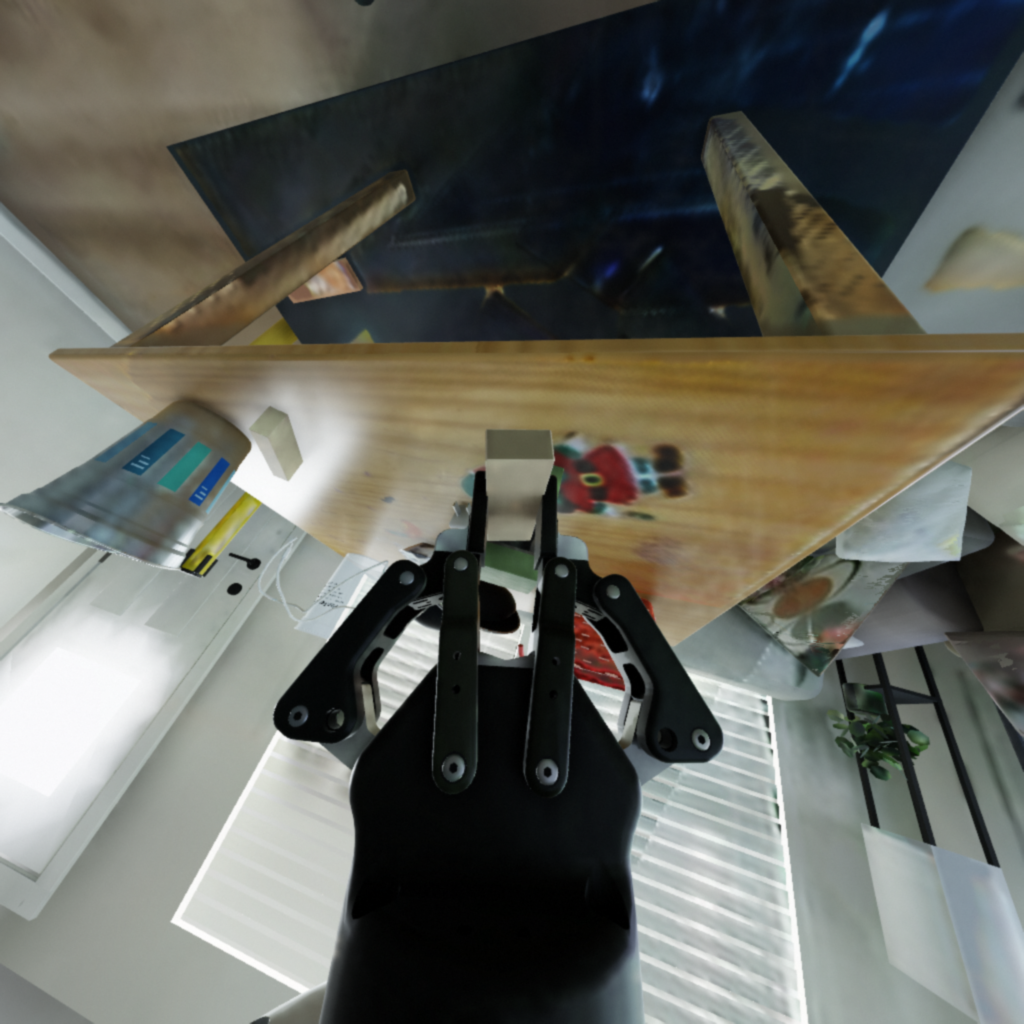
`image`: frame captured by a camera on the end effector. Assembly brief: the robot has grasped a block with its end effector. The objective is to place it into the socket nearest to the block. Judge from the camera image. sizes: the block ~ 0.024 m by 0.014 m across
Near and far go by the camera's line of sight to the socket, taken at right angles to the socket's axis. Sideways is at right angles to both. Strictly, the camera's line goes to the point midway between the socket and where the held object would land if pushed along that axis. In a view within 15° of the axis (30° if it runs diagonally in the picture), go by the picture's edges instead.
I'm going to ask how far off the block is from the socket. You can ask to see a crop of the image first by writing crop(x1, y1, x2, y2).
crop(420, 410, 590, 580)
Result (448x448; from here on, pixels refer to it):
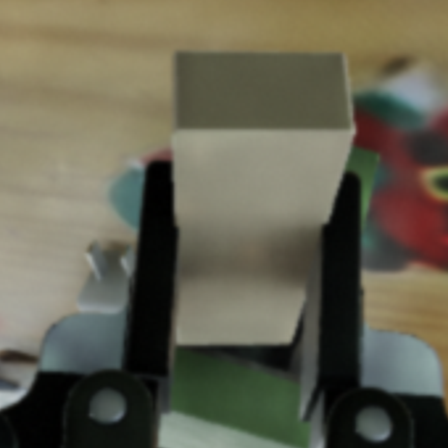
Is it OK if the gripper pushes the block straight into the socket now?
Not yet. Swing the block's tail end 6° right and 2° farther from the camera, pivoting on its leading end. Turn it 17° clockwise, as seen from its tail end. Shift the block 5.2 mm right and 3.5 mm farther from the camera. Then guide it straight in.
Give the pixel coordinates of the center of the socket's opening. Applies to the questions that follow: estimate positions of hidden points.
x=254, y=328
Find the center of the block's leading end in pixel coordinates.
x=233, y=314
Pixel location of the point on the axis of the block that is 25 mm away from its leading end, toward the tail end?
x=240, y=260
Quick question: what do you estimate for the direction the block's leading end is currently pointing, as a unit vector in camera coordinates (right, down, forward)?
[-0.06, 0.45, 0.89]
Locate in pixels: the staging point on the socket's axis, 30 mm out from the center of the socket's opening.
x=281, y=267
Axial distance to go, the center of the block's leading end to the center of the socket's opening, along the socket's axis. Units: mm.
9.5 mm
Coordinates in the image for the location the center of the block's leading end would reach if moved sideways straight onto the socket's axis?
x=261, y=310
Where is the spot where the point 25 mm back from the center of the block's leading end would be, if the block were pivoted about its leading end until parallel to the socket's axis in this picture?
x=254, y=261
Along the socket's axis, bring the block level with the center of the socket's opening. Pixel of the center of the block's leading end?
x=226, y=331
